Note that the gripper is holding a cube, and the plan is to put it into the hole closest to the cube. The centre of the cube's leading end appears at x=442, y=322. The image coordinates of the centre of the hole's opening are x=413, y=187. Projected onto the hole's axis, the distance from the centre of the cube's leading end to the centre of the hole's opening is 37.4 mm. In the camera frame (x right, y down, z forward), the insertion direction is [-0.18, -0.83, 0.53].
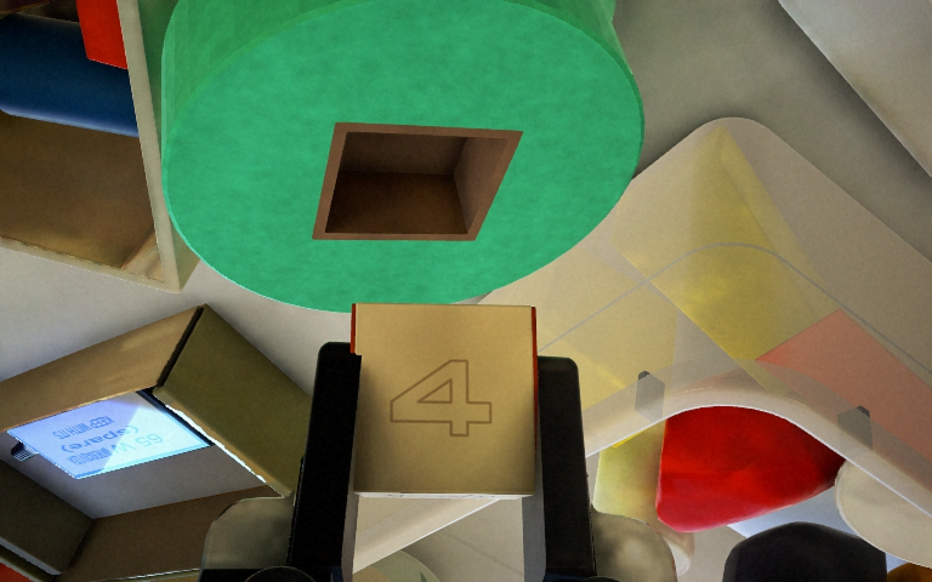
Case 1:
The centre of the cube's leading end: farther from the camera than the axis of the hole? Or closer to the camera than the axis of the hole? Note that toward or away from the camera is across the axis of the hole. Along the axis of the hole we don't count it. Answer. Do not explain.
closer
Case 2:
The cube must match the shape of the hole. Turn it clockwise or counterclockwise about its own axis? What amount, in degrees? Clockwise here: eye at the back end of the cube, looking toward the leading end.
14.1° clockwise
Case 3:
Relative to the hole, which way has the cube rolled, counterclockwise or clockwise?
counterclockwise
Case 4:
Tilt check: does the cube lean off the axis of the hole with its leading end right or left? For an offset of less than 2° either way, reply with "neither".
right
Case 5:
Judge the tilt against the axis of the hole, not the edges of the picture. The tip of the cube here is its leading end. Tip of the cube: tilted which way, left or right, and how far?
11.9° to the right
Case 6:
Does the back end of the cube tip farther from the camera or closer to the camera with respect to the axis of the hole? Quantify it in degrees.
17.4° farther
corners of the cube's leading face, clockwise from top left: x=350, y=301, x=536, y=304, x=518, y=340, x=363, y=337
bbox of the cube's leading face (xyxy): [350, 301, 536, 340]
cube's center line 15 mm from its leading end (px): x=440, y=408
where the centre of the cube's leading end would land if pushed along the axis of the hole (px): x=410, y=161
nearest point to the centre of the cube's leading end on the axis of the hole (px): x=443, y=344
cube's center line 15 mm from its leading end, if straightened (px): x=457, y=399
